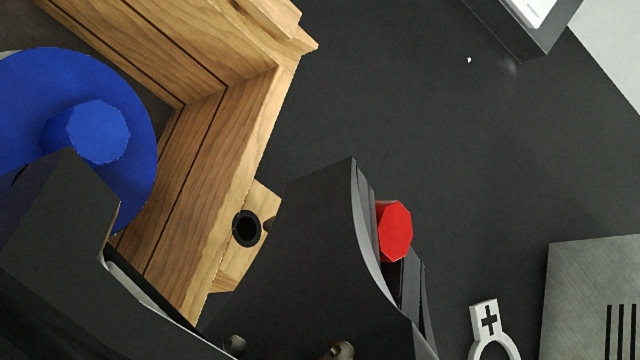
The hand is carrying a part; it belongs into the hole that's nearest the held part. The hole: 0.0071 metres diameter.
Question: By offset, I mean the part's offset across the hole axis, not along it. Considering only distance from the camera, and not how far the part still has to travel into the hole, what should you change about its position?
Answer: Move it closer to the camera

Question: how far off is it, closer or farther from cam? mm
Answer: farther, 4.2 mm

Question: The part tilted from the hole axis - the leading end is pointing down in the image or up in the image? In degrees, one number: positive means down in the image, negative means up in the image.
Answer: -9

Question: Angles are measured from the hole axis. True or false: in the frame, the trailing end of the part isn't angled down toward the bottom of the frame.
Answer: False

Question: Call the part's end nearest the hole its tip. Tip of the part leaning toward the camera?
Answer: Yes
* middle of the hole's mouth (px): [246, 228]
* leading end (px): [265, 225]
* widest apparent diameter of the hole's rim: 25 px
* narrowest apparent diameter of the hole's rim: 19 px
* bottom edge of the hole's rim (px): [249, 241]
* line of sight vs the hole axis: 39°
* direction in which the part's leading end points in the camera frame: [-0.75, 0.01, 0.67]
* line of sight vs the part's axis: 44°
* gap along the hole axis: 3.4 mm
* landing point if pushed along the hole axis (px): [257, 227]
